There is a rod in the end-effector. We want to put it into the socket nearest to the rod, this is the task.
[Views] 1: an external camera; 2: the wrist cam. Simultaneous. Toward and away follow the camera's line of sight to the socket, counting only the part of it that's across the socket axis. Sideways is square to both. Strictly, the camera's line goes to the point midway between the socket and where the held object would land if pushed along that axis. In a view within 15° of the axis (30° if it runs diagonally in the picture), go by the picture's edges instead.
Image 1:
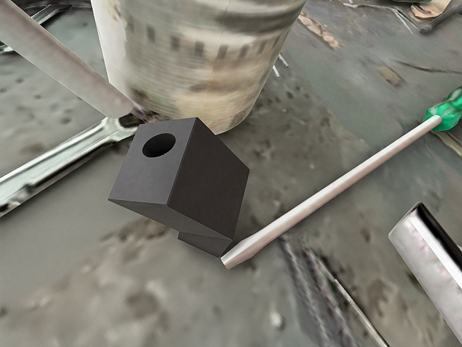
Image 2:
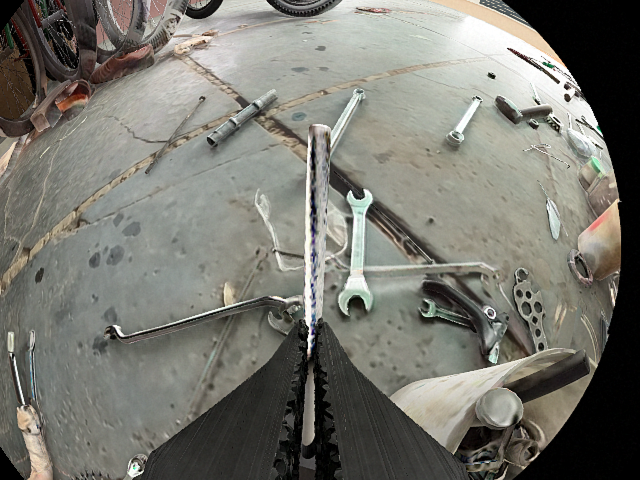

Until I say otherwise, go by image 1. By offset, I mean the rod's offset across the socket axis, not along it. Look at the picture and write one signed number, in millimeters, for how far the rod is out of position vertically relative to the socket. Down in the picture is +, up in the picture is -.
-1.8 mm
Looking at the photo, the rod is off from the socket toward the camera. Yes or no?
Yes
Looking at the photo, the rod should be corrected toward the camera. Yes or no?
No
